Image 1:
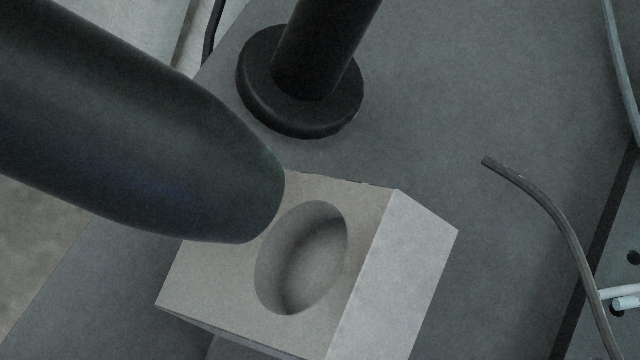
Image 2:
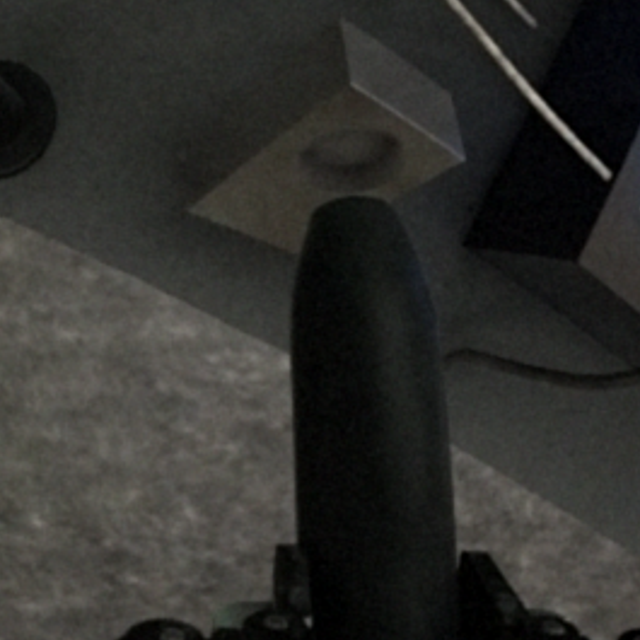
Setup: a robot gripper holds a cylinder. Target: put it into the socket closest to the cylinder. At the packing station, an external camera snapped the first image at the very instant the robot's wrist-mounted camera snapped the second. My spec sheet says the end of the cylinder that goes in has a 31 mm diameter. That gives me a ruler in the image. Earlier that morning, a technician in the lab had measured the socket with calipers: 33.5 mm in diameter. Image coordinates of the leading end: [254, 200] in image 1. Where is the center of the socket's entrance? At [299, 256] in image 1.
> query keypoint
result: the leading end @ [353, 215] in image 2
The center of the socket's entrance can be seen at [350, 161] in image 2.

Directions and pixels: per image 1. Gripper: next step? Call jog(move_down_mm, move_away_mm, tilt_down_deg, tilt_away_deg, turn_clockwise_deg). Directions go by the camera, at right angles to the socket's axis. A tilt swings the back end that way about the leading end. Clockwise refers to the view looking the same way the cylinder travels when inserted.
jog(7.0, 3.0, -3, -2, 0)
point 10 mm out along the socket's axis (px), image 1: [274, 242]
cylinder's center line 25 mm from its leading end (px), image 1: [179, 162]
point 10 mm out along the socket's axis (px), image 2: [353, 187]
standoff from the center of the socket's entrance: 25 mm
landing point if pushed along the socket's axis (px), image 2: [345, 145]
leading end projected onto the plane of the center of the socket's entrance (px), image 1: [318, 237]
